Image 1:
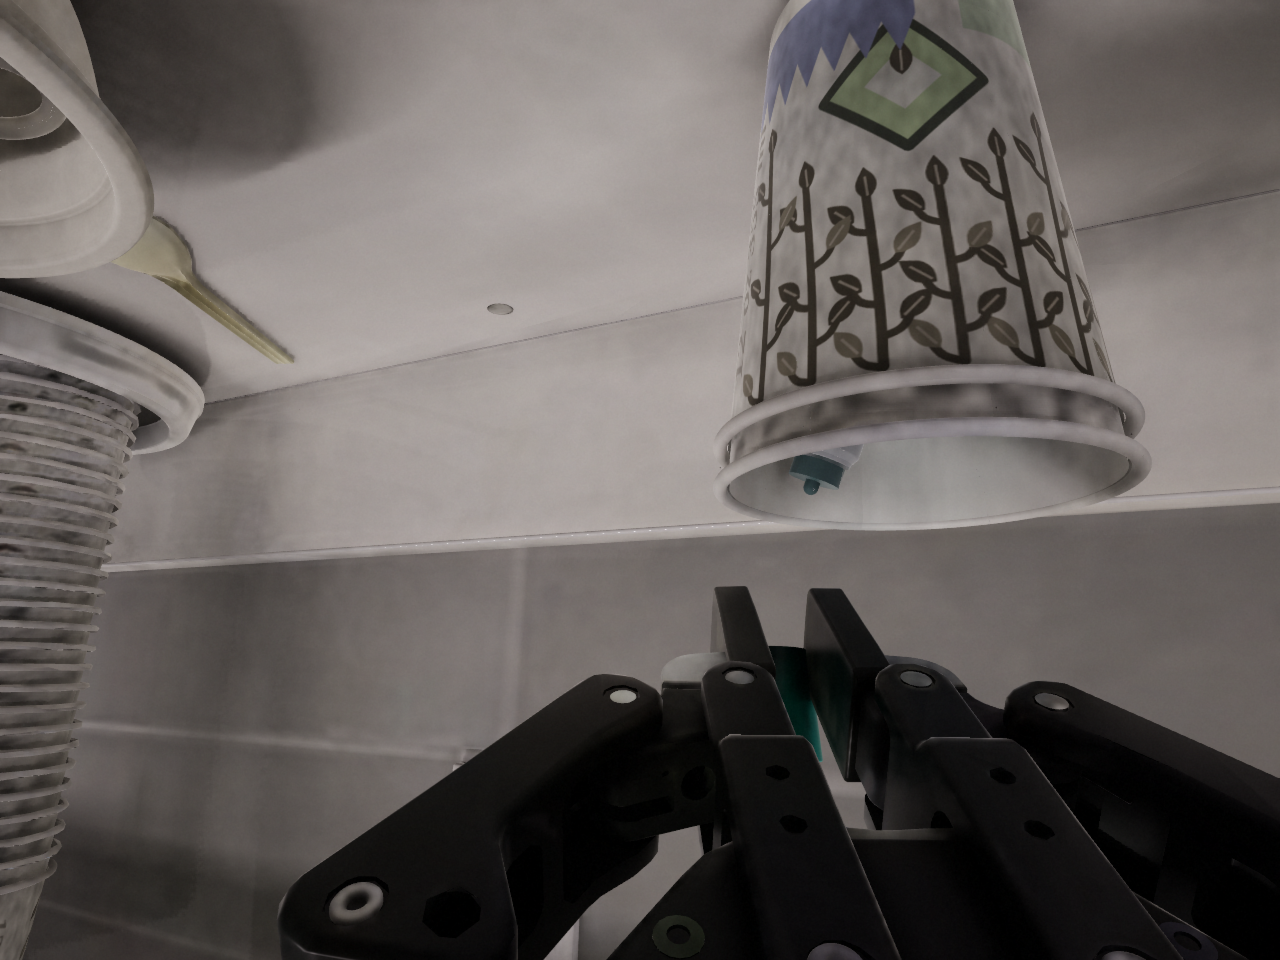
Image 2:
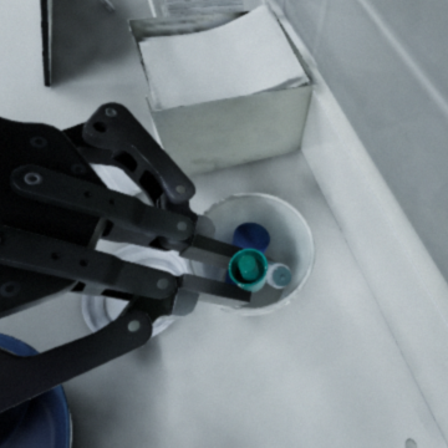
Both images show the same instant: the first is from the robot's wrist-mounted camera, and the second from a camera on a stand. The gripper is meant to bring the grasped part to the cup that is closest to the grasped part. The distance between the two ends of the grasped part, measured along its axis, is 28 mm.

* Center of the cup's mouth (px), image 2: (252, 246)
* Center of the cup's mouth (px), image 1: (913, 493)
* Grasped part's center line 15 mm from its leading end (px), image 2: (249, 271)
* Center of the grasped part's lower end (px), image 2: (252, 278)
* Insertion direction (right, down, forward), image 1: [0.03, -0.97, 0.25]
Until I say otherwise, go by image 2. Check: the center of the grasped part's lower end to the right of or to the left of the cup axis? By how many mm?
Left, 0.7 mm
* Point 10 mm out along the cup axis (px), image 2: (252, 241)
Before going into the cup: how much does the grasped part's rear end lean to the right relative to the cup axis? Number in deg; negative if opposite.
-4.6
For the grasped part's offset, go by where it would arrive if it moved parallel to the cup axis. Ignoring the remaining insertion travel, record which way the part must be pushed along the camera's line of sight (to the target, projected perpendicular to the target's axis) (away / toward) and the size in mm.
Away, 31.4 mm
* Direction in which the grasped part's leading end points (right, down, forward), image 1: [0.03, -0.94, 0.33]
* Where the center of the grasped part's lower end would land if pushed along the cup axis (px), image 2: (252, 292)
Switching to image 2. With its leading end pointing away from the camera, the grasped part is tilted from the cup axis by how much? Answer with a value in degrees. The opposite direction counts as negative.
-0.7
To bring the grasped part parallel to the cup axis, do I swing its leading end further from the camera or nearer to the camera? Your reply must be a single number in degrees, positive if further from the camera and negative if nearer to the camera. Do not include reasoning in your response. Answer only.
0.7
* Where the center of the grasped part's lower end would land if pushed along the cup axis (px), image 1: (771, 494)
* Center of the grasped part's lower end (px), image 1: (773, 650)
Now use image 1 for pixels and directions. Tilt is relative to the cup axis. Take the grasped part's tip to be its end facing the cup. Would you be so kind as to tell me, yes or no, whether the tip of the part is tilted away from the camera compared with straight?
Yes
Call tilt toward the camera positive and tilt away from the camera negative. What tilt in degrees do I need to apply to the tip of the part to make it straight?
+4.5°
